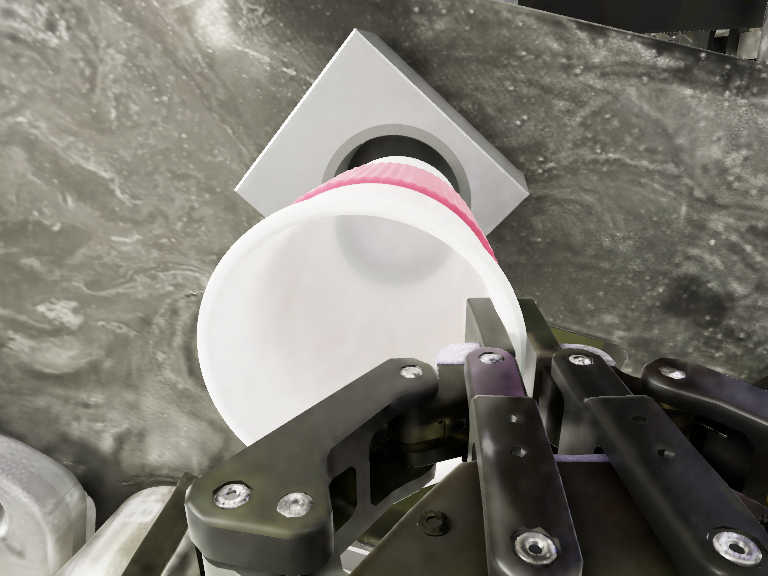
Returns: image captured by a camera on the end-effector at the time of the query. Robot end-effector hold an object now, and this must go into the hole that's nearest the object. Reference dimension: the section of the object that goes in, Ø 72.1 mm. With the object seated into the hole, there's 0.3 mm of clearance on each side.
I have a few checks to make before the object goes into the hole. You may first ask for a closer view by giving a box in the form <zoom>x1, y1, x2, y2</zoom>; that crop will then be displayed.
<zoom>190, 80, 560, 450</zoom>
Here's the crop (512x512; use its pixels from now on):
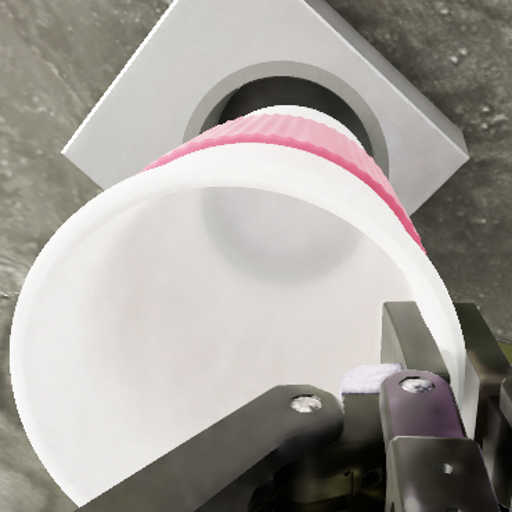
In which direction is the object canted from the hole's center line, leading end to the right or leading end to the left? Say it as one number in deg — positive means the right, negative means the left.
-4.9
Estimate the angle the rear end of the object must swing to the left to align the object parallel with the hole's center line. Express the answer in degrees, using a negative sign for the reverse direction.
4.9
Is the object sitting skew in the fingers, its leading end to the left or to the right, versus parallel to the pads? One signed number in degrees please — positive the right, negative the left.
3.6
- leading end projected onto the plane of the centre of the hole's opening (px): [291, 187]
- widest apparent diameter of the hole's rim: 183 px
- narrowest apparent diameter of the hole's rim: 176 px
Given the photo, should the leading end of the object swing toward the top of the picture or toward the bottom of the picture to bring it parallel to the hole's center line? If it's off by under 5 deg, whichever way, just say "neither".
neither
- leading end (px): [287, 194]
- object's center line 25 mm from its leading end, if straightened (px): [276, 212]
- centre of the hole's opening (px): [282, 170]
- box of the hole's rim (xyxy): [194, 76, 374, 256]
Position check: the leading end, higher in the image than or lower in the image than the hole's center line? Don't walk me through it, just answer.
lower
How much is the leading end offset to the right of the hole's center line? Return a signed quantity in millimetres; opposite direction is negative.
3.8
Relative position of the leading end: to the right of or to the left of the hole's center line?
right
